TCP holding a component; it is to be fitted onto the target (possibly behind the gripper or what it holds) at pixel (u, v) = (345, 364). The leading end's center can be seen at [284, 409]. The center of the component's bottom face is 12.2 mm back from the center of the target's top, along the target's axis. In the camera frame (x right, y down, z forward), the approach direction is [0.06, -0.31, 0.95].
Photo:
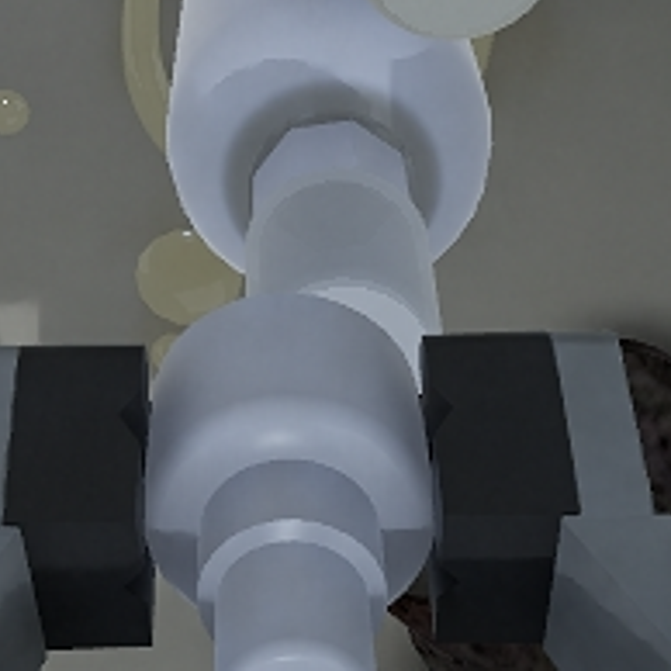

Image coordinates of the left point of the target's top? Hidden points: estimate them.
[252, 367]
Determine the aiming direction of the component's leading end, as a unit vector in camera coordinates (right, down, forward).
[0.04, -0.36, 0.93]
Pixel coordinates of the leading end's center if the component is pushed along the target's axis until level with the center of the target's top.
[283, 336]
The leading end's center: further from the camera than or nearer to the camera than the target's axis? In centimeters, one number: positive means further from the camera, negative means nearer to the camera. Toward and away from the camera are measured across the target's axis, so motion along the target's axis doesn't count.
-0.30
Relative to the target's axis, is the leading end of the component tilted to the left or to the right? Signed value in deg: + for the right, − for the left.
-1
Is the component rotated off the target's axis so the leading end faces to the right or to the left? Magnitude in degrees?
left, 1°
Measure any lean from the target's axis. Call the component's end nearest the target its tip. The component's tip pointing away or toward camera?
toward
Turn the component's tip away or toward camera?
away
